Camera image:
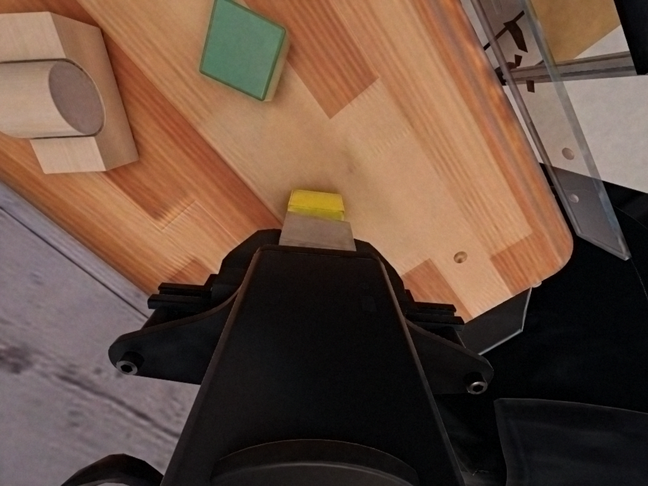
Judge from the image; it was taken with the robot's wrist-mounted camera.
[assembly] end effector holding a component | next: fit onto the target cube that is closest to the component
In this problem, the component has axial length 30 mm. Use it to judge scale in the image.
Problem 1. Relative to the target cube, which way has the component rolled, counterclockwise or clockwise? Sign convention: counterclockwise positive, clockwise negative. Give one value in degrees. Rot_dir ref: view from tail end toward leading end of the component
-5
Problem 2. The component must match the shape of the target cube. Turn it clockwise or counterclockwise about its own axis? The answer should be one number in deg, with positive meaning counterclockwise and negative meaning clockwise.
5
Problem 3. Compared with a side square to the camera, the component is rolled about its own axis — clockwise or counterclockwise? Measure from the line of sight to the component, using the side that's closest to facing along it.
clockwise
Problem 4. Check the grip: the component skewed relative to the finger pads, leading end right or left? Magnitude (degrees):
Unclear from this view: probably between 23 degrees left and 8 degrees right. I'd look again from closer, or from another side.
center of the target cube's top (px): (313, 233)
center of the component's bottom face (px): (313, 243)
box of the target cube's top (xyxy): [283, 204, 345, 260]
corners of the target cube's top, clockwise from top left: (287, 204), (345, 211), (337, 260), (283, 255)
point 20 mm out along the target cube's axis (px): (313, 251)
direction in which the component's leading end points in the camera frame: [-0.01, -0.46, 0.89]
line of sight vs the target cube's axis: 24 degrees
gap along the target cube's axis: 11.7 mm
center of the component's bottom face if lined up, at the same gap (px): (313, 243)
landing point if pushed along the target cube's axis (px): (313, 233)
